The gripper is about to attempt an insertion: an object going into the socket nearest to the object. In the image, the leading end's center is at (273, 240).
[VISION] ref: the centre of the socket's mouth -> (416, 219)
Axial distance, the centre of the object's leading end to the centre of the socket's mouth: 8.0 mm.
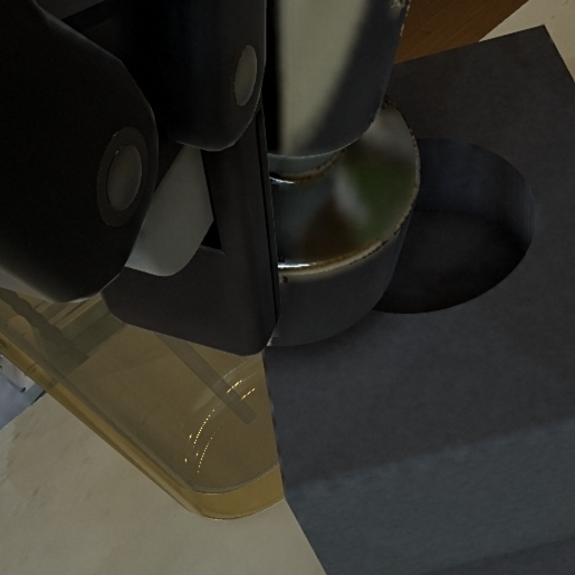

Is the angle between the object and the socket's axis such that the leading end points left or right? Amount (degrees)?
left, 16 deg
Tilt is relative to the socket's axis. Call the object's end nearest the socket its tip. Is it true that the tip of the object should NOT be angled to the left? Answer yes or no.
yes
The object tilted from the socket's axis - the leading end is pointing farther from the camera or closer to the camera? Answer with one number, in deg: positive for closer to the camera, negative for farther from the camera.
-10
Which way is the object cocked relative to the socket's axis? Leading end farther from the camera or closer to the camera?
farther
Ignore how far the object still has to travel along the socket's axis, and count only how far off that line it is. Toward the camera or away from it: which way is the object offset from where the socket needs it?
Toward
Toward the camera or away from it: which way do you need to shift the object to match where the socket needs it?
Away
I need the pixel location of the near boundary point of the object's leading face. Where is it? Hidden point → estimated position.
(288, 349)
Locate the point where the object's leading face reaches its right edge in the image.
(392, 231)
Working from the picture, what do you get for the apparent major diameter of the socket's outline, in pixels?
236 px
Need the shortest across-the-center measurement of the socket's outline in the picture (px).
172 px
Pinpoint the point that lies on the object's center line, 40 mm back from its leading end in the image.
(293, 4)
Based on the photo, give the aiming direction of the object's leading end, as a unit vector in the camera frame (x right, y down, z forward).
[-0.15, 0.39, 0.91]
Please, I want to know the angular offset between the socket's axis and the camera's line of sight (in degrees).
45 deg
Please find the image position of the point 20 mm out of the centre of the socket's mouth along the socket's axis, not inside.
(402, 114)
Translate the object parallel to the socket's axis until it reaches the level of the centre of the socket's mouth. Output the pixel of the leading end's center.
(286, 277)
